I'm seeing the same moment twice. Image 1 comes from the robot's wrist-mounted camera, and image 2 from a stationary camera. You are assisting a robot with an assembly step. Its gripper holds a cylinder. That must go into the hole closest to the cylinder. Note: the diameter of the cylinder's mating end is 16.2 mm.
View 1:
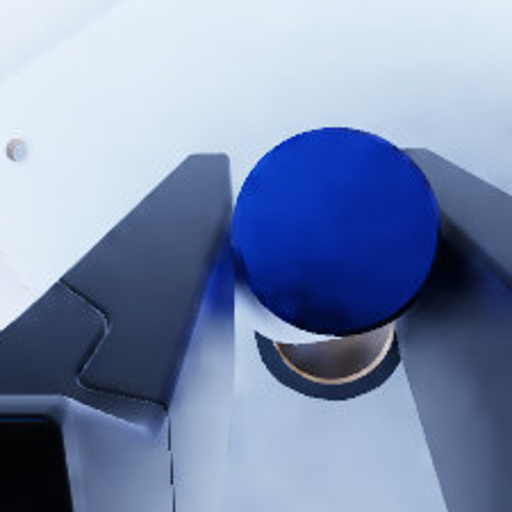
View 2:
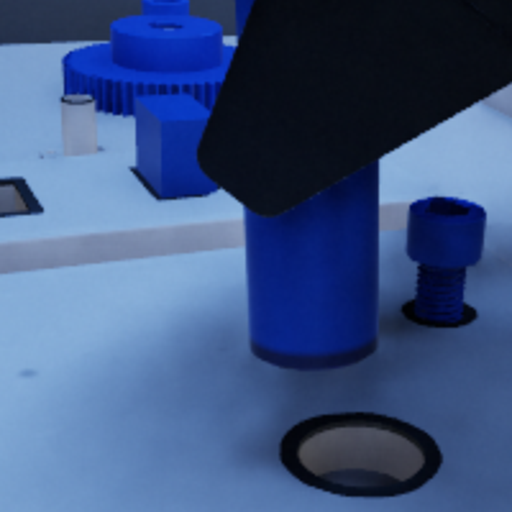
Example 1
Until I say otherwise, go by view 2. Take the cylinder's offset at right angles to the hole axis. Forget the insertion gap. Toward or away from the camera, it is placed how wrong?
Too much toward the camera
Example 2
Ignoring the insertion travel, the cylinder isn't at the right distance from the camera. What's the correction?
Move it farther from the camera.
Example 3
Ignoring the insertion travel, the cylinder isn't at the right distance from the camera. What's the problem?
It's too close to the camera.
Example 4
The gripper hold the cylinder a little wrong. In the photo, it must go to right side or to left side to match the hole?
Right side
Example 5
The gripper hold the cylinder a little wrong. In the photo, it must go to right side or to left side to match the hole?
Right side
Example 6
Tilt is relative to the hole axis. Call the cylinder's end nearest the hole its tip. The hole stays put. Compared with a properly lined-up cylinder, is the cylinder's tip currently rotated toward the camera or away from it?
The tip is rotated 4° toward the camera.
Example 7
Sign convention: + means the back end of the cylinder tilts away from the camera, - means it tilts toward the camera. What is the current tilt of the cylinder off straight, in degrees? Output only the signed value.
+4
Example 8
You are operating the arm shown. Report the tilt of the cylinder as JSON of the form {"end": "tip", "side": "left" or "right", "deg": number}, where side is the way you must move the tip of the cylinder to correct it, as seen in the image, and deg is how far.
{"end": "tip", "side": "left", "deg": 3}
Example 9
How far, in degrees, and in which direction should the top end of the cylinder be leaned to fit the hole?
3° to the right
